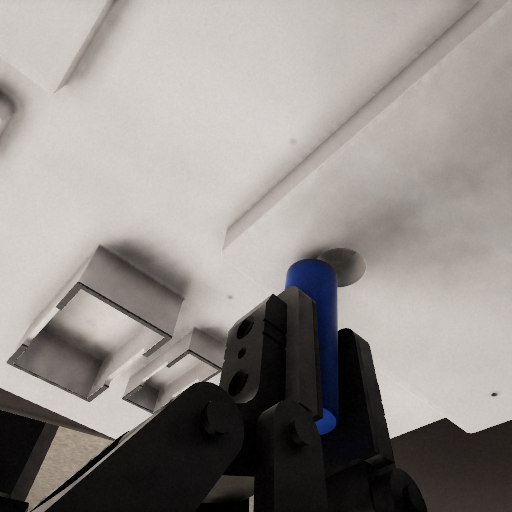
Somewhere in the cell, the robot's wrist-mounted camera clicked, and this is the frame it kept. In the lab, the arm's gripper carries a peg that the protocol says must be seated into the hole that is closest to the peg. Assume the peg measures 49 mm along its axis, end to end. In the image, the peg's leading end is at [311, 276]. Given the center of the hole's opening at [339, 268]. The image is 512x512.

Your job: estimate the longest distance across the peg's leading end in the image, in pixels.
51

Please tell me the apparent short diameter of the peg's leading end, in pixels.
37

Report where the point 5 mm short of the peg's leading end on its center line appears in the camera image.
[310, 287]

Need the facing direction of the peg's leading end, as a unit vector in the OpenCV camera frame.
[0.14, -0.65, 0.75]

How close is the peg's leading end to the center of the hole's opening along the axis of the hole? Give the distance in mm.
4 mm

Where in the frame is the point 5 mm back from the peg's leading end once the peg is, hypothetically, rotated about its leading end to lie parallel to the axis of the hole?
[311, 287]

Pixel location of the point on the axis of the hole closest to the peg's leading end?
[340, 277]

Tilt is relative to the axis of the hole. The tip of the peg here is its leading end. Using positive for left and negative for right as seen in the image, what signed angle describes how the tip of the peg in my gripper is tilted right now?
-4°

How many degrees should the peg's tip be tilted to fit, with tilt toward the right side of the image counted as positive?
-4°
